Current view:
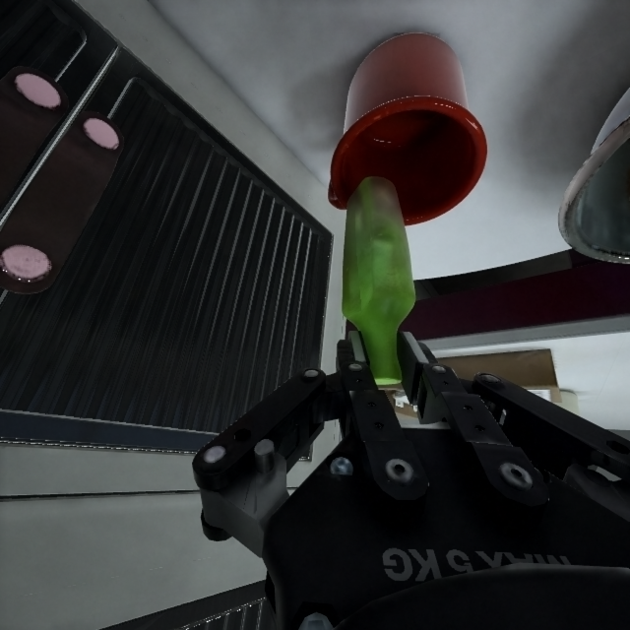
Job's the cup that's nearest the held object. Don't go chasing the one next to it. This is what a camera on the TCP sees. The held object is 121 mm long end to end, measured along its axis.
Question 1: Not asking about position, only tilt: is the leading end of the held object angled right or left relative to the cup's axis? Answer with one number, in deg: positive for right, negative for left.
-4.1
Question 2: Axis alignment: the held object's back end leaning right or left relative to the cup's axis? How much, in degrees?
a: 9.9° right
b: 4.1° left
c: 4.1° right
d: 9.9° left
c
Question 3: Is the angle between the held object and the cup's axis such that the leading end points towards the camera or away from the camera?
Towards
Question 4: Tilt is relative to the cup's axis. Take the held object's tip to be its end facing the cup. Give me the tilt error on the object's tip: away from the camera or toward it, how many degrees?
Toward the camera, 4.4°
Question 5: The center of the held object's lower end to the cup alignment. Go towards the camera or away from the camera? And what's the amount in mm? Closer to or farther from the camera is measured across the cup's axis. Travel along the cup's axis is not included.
6.9 mm towards
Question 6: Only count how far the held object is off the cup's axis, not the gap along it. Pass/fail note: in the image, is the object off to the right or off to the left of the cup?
Off to the left
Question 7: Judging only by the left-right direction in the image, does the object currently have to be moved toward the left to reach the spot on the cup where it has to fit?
No
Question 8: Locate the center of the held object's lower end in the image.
(370, 194)
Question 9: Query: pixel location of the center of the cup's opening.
(403, 178)
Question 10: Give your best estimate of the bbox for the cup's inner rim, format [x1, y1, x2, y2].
[336, 109, 478, 223]
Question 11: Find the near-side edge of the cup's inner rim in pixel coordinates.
(408, 109)
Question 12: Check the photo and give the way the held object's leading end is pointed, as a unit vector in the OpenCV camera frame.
[0.02, -0.94, 0.34]
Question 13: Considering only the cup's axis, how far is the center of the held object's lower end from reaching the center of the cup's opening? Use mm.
4.2 mm
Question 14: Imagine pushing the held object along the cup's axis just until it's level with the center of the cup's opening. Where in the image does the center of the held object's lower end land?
(370, 189)
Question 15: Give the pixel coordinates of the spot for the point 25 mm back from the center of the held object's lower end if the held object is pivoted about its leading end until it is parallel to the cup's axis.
(369, 224)
